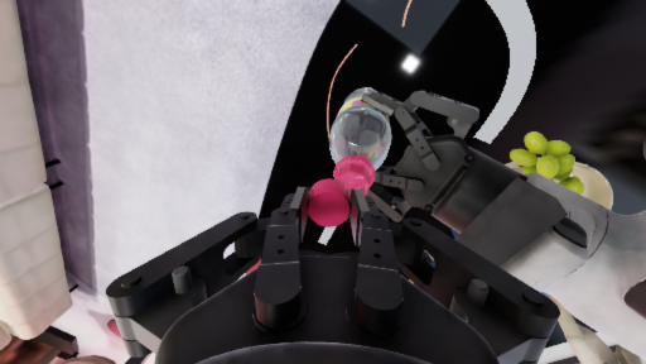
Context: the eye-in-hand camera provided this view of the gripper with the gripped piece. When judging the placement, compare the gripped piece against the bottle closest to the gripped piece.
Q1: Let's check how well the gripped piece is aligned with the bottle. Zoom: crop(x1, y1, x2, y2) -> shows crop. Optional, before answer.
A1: crop(260, 140, 390, 270)
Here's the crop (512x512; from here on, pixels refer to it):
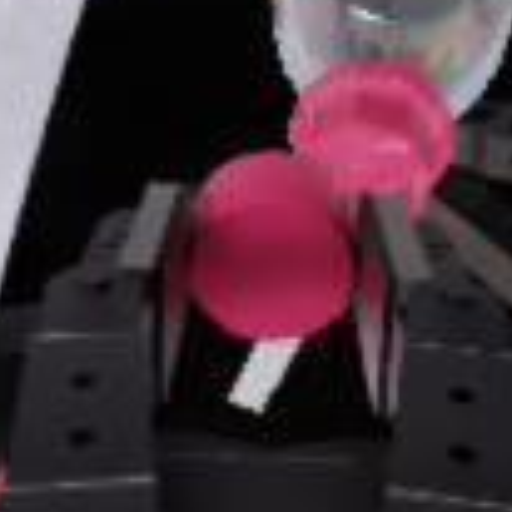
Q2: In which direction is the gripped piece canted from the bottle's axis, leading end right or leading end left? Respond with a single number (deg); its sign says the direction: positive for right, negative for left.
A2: -7
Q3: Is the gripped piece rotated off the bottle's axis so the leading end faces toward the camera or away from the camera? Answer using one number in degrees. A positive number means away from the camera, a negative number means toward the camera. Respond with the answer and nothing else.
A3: 7
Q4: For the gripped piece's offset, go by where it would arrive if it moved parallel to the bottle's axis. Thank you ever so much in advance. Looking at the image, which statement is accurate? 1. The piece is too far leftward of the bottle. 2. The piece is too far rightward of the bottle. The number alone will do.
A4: 1
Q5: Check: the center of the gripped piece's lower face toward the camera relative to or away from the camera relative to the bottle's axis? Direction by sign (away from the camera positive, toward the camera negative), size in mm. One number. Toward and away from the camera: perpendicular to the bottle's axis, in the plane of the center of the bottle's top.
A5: 9.7
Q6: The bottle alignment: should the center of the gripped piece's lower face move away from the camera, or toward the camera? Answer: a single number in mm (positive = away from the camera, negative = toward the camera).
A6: -9.7
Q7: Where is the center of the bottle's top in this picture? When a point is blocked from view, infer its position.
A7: [364, 180]
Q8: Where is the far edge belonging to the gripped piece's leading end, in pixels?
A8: [261, 296]
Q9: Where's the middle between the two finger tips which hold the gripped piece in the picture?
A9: [273, 253]
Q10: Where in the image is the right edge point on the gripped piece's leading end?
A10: [356, 239]
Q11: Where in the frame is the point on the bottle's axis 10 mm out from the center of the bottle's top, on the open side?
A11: [359, 211]
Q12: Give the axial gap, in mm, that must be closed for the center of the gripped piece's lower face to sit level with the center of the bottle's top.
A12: 6.6 mm
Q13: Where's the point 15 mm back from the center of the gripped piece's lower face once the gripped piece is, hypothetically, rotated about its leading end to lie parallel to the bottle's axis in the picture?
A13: [259, 278]
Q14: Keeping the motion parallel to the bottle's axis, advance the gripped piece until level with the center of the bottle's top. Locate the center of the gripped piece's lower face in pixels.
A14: [279, 206]
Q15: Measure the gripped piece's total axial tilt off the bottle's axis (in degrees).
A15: 10 deg
